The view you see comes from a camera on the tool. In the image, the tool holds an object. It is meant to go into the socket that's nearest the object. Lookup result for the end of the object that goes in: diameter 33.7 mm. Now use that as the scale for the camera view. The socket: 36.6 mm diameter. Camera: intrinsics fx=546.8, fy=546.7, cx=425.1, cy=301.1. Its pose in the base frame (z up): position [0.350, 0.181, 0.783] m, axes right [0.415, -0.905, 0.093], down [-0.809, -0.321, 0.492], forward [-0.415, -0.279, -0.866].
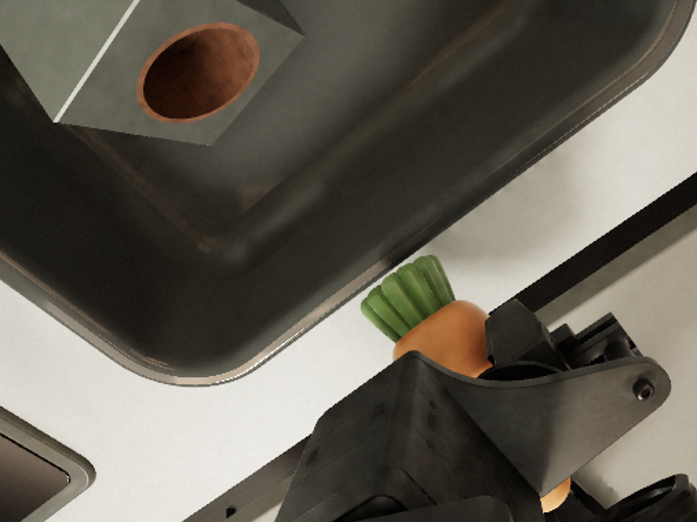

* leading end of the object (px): (391, 273)
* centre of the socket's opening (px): (201, 76)
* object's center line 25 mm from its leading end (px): (434, 334)
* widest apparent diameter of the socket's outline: 119 px
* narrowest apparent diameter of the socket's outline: 79 px
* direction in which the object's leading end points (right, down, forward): [-0.58, -0.81, 0.10]
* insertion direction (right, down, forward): [-0.59, -0.80, 0.10]
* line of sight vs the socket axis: 55 deg
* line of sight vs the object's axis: 80 deg
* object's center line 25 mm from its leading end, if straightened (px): (434, 333)
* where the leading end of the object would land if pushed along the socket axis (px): (256, 88)
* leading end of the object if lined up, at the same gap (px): (351, 286)

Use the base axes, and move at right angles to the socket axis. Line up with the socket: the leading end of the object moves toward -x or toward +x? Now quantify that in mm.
0.7 mm +x

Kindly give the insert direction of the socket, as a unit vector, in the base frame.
[0.37, 0.76, -0.53]

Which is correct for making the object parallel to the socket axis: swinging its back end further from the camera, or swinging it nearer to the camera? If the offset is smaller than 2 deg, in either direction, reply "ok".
ok

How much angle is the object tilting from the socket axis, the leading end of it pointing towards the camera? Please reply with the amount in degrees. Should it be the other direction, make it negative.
0

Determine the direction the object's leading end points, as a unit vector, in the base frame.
[0.37, 0.76, -0.54]

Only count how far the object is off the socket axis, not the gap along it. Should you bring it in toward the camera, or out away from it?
In toward the camera

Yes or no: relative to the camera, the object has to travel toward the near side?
Yes
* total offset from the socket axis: 24.6 mm
